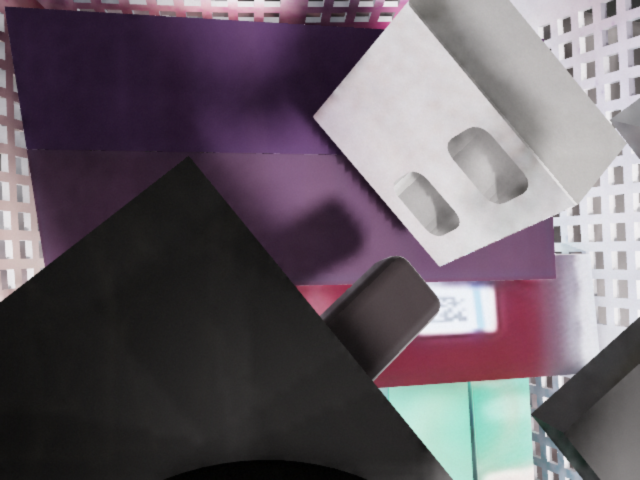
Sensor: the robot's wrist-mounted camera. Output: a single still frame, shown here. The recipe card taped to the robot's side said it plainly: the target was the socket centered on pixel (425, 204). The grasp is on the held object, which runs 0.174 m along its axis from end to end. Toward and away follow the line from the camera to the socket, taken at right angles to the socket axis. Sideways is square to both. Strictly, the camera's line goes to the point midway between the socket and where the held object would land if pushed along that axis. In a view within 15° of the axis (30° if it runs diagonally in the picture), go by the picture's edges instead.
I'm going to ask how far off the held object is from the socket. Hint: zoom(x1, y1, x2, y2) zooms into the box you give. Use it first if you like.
zoom(280, 60, 590, 370)
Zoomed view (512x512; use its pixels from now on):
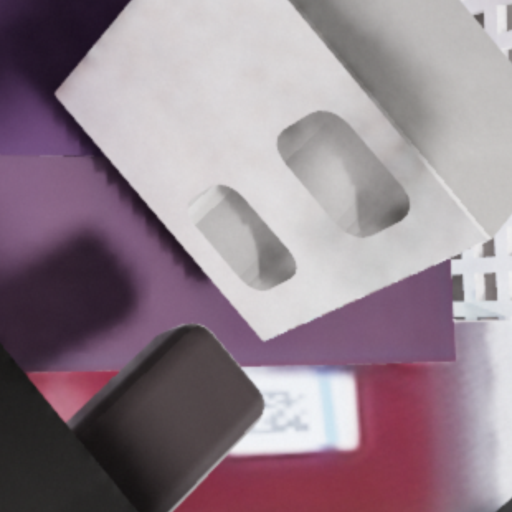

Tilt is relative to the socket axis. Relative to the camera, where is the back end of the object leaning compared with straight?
Away from the camera

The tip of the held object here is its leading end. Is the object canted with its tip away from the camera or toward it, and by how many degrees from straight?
Tip toward the camera, 2°

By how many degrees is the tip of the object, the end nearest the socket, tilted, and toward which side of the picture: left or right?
2° to the right

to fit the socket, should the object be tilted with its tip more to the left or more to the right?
left

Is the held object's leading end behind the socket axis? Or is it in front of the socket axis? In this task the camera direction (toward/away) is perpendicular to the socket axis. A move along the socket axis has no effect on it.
Behind

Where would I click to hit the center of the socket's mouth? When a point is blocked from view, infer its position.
(240, 237)

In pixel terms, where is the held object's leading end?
(221, 364)

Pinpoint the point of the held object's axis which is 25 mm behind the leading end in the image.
(136, 448)

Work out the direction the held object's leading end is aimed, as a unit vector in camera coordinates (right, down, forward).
[0.68, -0.57, 0.46]

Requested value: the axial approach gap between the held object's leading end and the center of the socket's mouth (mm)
23 mm

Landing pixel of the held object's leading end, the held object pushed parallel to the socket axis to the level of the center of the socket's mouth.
(286, 294)
